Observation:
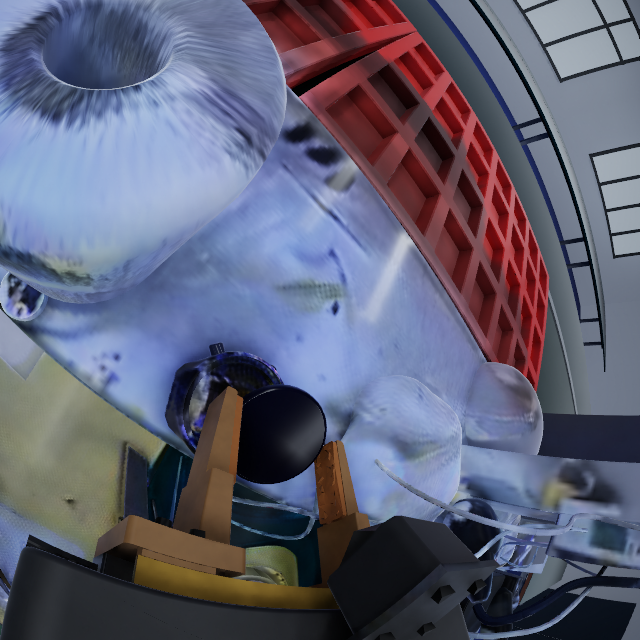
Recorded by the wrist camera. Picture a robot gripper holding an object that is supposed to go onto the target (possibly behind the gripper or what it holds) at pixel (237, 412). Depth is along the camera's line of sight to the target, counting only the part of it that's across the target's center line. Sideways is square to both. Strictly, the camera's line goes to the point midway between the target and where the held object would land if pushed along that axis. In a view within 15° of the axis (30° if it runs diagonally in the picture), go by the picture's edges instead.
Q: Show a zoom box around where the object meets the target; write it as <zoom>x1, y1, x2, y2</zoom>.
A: <zoom>150, 320, 400, 570</zoom>
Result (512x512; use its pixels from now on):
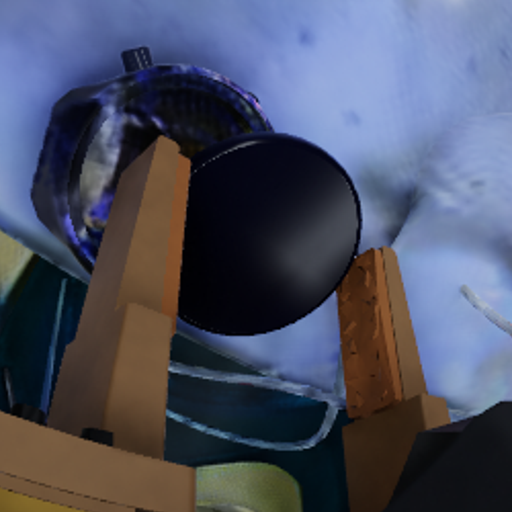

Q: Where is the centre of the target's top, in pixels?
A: (178, 188)

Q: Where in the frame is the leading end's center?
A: (255, 238)

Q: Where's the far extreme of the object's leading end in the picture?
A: (339, 273)

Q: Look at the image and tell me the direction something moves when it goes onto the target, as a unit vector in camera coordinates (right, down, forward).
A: [-0.62, 0.07, 0.78]

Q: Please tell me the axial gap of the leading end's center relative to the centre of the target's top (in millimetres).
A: 8

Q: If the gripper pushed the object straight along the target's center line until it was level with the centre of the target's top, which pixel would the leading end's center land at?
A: (236, 229)

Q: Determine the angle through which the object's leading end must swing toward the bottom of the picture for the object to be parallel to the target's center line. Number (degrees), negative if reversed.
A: 17

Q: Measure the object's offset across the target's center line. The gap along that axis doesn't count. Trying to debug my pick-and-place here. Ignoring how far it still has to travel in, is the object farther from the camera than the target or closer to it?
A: Farther

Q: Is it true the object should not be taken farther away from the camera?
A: Yes

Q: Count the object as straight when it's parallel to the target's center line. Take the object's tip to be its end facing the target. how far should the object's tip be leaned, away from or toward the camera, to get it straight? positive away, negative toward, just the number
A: -4°
